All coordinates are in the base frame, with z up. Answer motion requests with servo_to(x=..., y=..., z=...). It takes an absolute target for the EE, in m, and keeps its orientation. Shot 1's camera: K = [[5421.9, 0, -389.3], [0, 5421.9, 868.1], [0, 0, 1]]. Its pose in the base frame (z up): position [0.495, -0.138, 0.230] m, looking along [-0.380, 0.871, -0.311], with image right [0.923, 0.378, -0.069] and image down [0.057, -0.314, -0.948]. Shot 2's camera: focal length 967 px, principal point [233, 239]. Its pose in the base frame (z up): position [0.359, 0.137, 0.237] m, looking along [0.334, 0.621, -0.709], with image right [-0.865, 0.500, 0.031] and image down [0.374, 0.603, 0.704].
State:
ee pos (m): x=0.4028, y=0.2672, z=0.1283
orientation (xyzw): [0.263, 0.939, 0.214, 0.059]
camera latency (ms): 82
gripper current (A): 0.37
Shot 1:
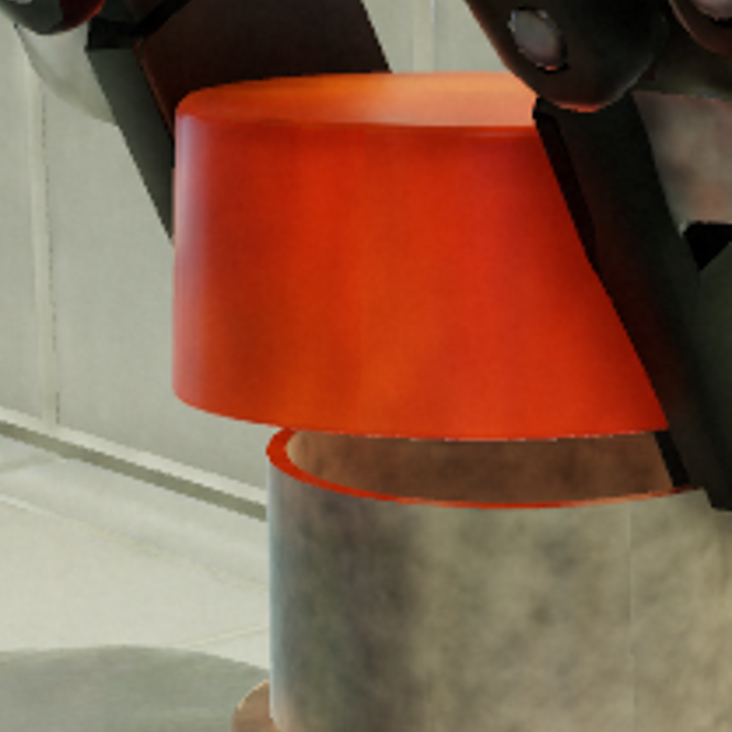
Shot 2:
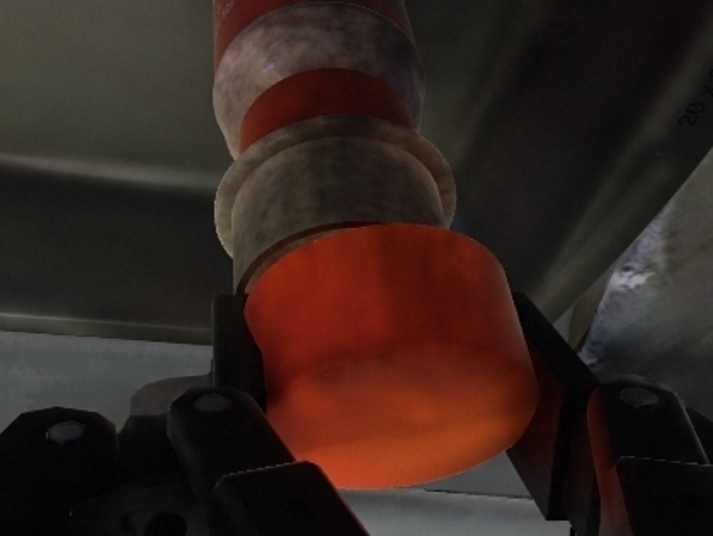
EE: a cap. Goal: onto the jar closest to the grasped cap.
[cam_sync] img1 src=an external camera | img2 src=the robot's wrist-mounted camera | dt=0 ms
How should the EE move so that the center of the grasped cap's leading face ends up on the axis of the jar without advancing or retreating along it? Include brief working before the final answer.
Now at x=0.4028, y=0.2672, z=0.1283
Move by x=0.0046, y=0.0003, z=0.0000
x: 0.4028 + 0.0046 = 0.4074
y: 0.2672 + 0.0003 = 0.2675
z: 0.1283 + 0.0000 = 0.1283
Answer: servo_to(x=0.4074, y=0.2675, z=0.1283)
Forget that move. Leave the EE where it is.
servo_to(x=0.4028, y=0.2672, z=0.1283)
